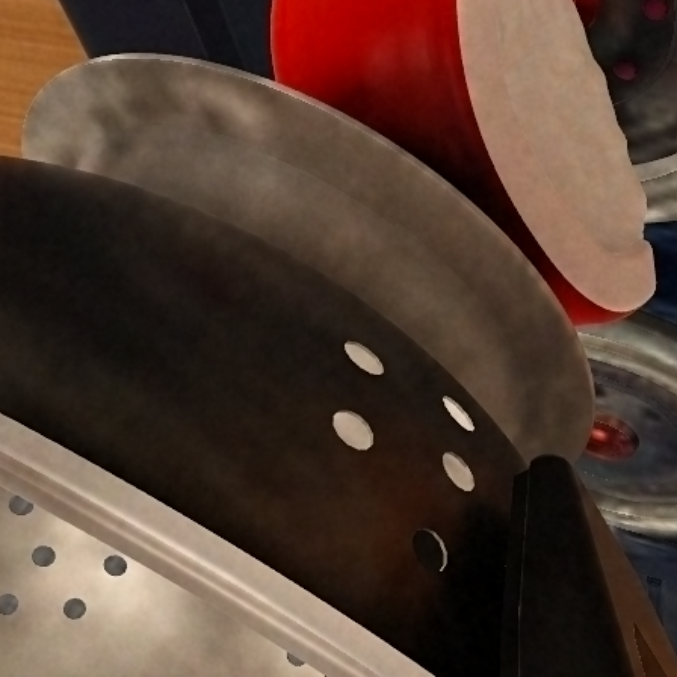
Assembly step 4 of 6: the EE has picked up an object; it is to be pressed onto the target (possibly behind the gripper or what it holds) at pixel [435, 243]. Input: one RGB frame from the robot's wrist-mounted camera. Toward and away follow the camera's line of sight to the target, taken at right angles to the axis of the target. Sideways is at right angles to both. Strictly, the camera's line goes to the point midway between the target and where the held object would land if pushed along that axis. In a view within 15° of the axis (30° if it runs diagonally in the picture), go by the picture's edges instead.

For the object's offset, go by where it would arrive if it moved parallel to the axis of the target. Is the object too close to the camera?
Yes.
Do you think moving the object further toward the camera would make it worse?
Yes
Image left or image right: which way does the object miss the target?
Image left
